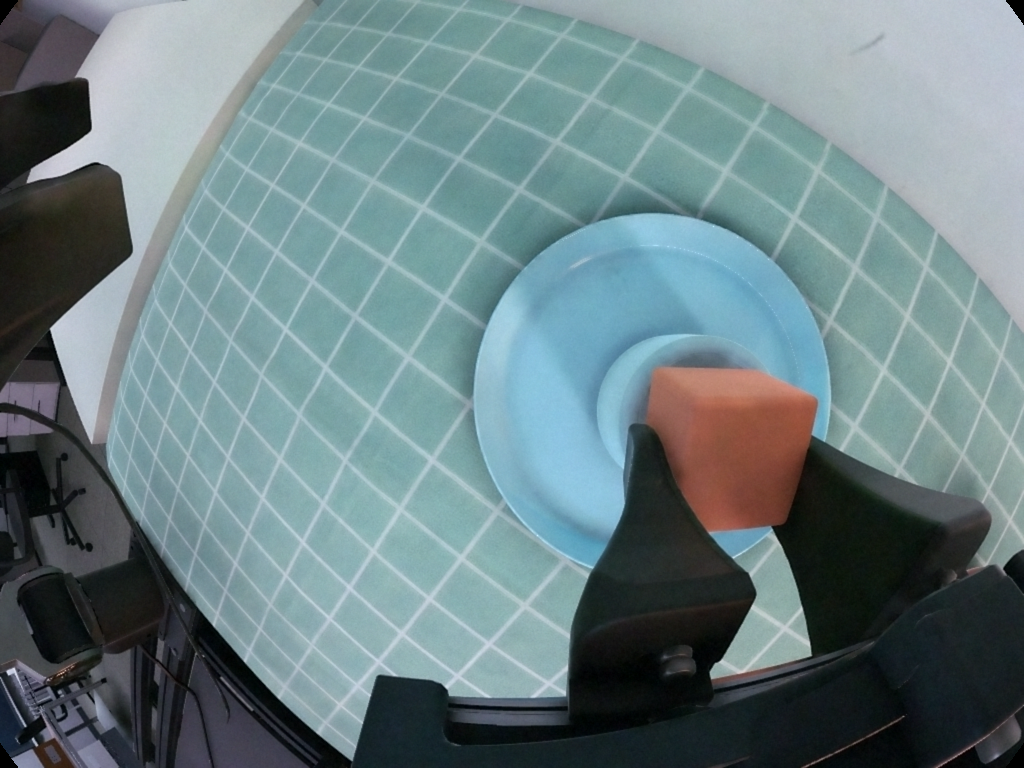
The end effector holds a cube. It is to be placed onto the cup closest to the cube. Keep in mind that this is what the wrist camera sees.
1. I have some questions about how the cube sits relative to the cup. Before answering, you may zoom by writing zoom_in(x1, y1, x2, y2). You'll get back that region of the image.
zoom_in(470, 260, 810, 600)
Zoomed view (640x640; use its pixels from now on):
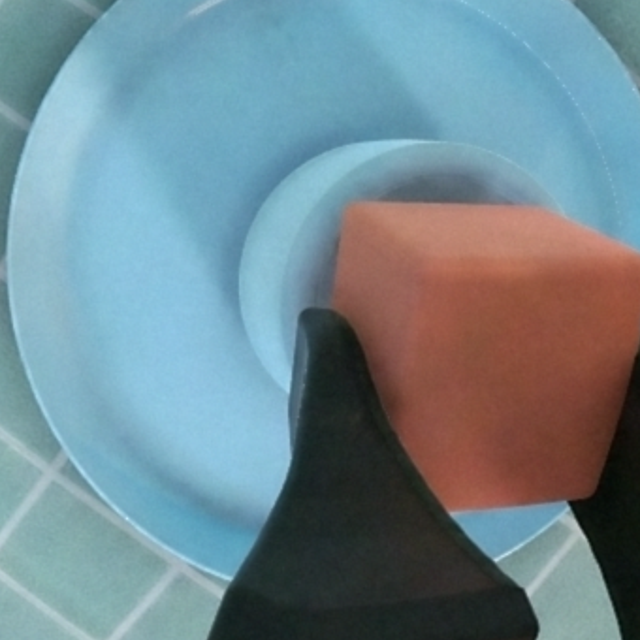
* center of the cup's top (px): [443, 308]
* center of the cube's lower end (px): [433, 311]
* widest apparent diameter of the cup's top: 325 px
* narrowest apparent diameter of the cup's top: 304 px
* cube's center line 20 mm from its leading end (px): [482, 359]
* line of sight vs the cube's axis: 29 deg
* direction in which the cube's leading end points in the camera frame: [0.06, -0.24, 0.97]
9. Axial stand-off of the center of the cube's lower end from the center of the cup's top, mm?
Can't tell exactly from nearly end-on: about 6 to 21 mm. A side view would settle it.
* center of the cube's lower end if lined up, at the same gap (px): [455, 312]
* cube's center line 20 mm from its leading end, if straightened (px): [463, 324]
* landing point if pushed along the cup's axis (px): [423, 306]
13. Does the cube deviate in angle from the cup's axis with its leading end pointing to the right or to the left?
left
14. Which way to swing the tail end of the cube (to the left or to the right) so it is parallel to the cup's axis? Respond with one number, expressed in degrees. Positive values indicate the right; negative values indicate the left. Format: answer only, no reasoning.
-9
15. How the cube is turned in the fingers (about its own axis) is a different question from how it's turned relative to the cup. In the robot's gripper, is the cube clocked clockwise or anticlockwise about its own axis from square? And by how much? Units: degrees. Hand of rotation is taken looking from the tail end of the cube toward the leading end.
5 deg clockwise
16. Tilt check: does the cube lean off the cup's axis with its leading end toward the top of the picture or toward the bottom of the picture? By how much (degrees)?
14 deg up
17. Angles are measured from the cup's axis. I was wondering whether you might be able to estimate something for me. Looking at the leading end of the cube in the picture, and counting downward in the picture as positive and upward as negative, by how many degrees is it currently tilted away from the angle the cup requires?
-14°
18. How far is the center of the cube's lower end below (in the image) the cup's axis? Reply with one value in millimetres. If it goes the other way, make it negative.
-0.3
